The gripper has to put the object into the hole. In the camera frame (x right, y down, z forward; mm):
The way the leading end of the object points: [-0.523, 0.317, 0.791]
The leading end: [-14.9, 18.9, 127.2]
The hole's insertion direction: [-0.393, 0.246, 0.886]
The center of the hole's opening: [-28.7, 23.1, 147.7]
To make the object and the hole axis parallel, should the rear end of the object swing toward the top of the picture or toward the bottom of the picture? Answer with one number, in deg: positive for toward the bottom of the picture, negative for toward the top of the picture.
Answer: 5

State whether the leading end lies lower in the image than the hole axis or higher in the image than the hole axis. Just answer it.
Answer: Lower

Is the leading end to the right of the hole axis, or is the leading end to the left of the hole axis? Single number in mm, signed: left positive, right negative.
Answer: -4.5

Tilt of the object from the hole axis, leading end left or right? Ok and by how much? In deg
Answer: Left, 9°
